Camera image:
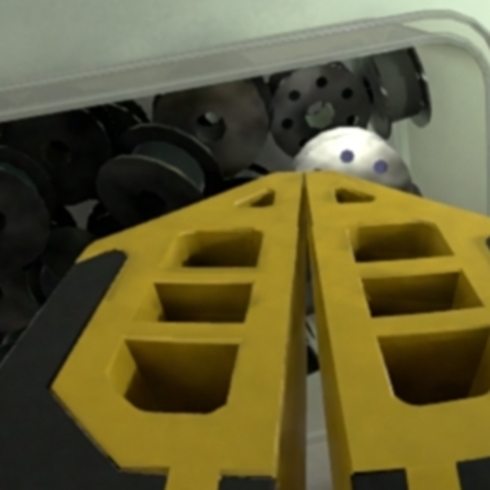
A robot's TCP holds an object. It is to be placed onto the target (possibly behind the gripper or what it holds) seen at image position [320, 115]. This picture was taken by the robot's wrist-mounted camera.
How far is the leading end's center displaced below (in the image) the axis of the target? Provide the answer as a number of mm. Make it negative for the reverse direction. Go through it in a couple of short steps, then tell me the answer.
Leading end at (346, 183), target at (320, 115)
Gap along the axis ≈ 14.7 mm
Pushed straight on, it lands at (326, 151)
Its miss has a component of 37.2 px toward the bottom of the picture
Scale that way ≈ 4.61 px/mm
Offset = 37.2 / 4.61 = 8.1 mm
Final answer: +8.1
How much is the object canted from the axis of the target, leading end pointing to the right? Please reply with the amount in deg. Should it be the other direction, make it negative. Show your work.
Leading end at (346, 183)
10 mm back along its center line: (352, 197)
If it were straight, that would be at (363, 209)
The difference has a component of 10.2 px to the left
At about 5.82 px/mm, that's 10.2 / 5.82 = 1.8 mm
Its back end leans asin(1.8 / 10) = 10° that way, so its leading end points to the right
Final answer: +10
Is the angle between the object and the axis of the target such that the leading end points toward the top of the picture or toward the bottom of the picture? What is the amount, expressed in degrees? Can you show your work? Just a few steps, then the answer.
Leading end at (346, 183)
10 mm back along its center line: (352, 197)
If it were straight, that would be at (363, 209)
The difference has a component of 12.2 px toward the top of the picture
At about 5.22 px/mm, that's 12.2 / 5.22 = 2.3 mm
Its back end leans asin(2.3 / 10) = 13° that way, so its leading end points toward the bottom of the picture
Final answer: 13° down
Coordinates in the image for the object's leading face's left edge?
(288, 187)
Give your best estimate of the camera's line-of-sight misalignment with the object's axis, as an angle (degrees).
15
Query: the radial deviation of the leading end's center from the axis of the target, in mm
8.2
